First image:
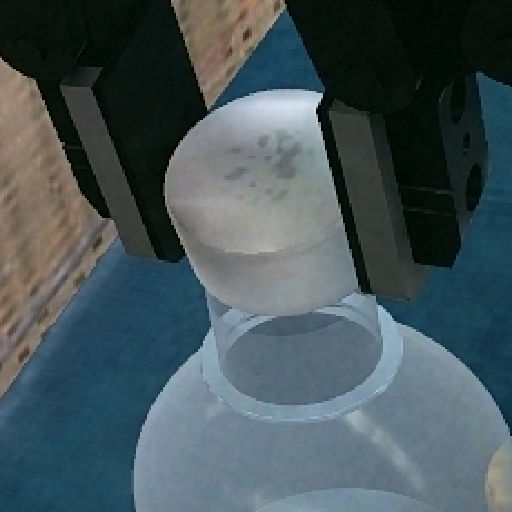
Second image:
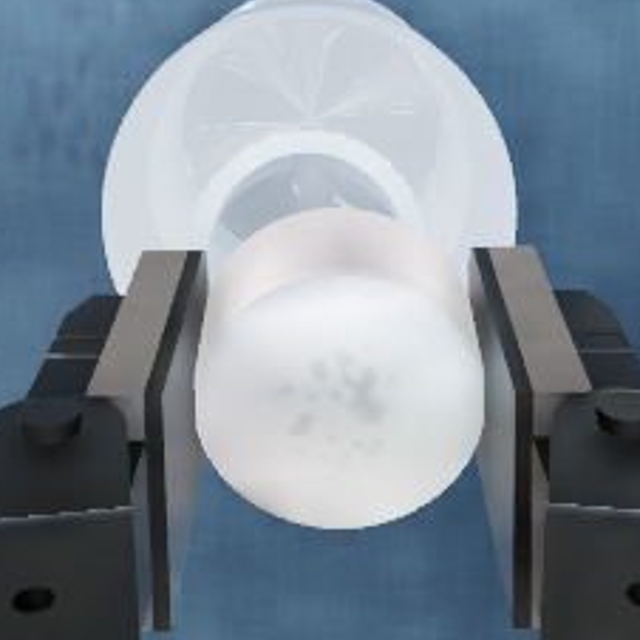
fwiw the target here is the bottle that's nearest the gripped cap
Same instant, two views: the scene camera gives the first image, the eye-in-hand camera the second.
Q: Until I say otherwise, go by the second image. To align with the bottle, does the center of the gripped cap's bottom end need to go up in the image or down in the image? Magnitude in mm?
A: up, 3.4 mm
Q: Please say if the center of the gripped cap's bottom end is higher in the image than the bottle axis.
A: no
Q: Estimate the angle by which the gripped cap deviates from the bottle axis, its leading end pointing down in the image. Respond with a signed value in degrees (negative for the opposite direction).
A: -15
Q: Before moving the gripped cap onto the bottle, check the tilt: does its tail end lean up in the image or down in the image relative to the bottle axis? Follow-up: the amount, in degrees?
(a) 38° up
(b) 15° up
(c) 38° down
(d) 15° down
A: d
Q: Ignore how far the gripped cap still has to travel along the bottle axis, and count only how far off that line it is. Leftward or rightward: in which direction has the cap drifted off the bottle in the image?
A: Rightward
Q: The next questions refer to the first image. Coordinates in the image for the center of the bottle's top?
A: [299, 348]
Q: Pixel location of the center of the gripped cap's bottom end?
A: [290, 231]
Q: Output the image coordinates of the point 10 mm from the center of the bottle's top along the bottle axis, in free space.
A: [291, 299]
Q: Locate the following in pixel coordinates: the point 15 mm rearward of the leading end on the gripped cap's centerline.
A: [266, 166]
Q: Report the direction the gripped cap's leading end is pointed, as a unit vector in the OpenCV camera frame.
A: [0.36, 0.64, 0.68]
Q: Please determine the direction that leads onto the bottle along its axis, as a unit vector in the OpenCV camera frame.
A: [0.24, 0.82, 0.53]
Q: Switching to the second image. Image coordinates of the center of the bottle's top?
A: [307, 249]
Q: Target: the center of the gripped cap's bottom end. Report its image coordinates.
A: [337, 330]
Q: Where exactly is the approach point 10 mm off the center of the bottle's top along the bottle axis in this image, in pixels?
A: [306, 266]
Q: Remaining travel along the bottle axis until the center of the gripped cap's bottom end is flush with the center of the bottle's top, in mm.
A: 26.4 mm
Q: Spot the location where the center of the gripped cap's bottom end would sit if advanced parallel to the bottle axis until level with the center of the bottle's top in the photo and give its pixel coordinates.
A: [334, 276]
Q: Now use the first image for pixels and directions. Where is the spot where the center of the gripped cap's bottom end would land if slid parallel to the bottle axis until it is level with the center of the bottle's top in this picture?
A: [312, 367]
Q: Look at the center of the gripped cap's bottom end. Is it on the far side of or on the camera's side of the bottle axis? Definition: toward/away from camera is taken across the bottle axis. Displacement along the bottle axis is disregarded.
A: camera's side
